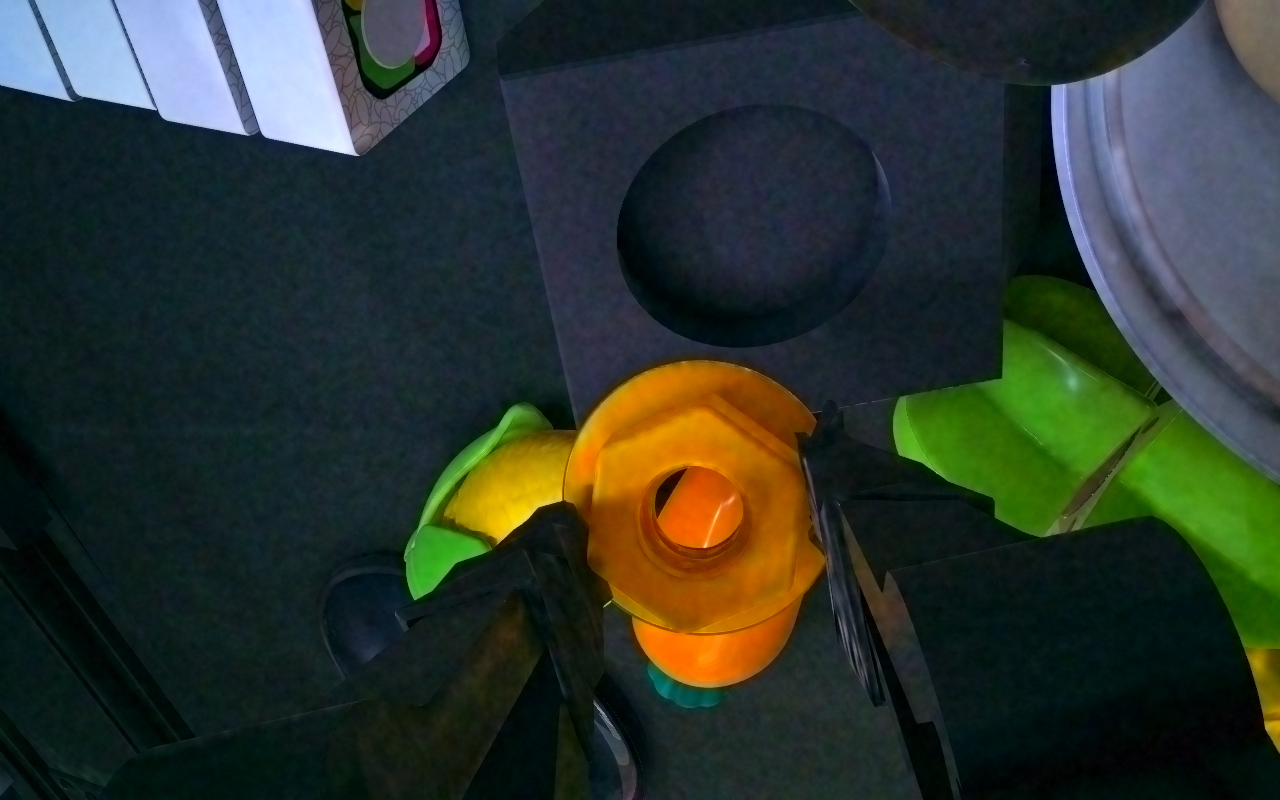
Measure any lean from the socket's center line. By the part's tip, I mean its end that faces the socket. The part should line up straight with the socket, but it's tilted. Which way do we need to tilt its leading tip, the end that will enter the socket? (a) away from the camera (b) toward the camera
b

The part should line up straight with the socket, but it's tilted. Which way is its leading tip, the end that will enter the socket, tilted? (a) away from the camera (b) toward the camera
a

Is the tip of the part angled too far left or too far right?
Too far right

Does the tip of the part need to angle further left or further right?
Further left

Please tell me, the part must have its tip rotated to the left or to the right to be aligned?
To the left.

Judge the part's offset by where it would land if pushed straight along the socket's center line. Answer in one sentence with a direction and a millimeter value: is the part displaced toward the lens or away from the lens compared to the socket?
It is displaced 17.9 mm away from the lens.

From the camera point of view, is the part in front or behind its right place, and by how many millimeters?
Behind, 17.9 mm

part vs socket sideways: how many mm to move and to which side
15.7 mm, right

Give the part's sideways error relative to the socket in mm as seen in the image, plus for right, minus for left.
-15.7 mm

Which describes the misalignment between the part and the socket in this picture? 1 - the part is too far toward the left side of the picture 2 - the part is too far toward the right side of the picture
1
